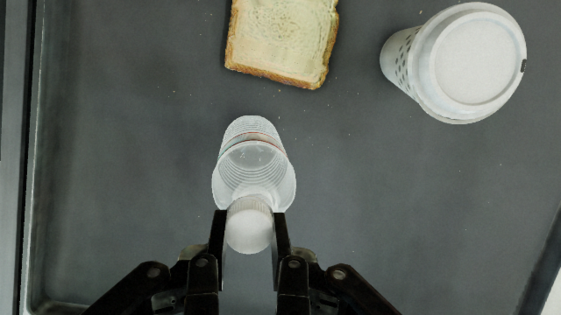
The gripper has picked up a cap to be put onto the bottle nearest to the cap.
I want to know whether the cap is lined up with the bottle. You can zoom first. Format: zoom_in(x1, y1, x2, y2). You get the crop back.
zoom_in(200, 160, 300, 260)
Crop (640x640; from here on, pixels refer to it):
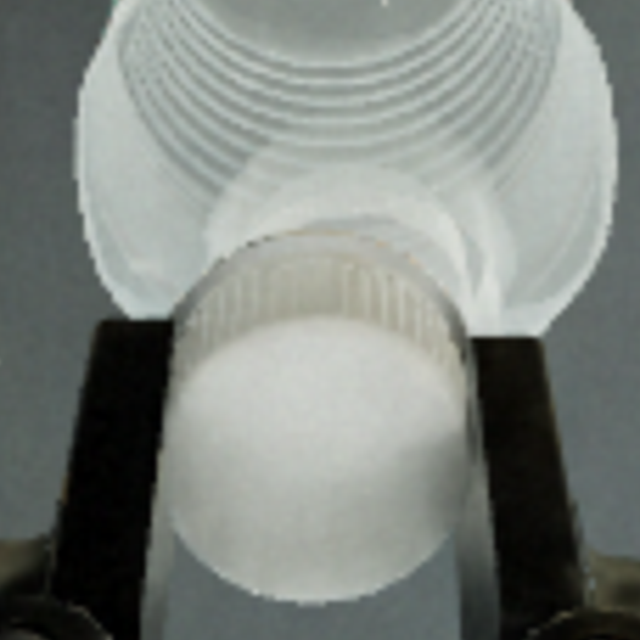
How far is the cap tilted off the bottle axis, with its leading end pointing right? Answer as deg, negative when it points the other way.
-1
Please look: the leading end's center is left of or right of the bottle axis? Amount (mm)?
Left, 3 mm
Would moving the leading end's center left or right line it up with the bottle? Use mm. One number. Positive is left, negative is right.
-3
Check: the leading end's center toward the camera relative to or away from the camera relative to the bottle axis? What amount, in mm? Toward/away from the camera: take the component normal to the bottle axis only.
Toward, 2 mm
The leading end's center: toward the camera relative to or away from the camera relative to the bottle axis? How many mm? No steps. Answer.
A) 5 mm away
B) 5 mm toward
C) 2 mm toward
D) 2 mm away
C
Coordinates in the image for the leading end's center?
(315, 374)
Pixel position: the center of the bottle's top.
(354, 325)
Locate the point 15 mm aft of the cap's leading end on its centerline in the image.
(316, 459)
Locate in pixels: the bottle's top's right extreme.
(475, 323)
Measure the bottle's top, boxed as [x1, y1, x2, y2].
[232, 212, 474, 435]
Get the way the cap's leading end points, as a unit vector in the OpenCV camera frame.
[-0.09, -0.29, 0.95]
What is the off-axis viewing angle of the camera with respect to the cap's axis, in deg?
26°
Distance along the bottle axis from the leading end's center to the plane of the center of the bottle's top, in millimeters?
15 mm
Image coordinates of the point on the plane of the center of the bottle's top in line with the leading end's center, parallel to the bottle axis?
(316, 306)
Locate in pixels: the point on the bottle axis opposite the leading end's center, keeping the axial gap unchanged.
(355, 394)
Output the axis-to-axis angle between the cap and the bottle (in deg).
2°
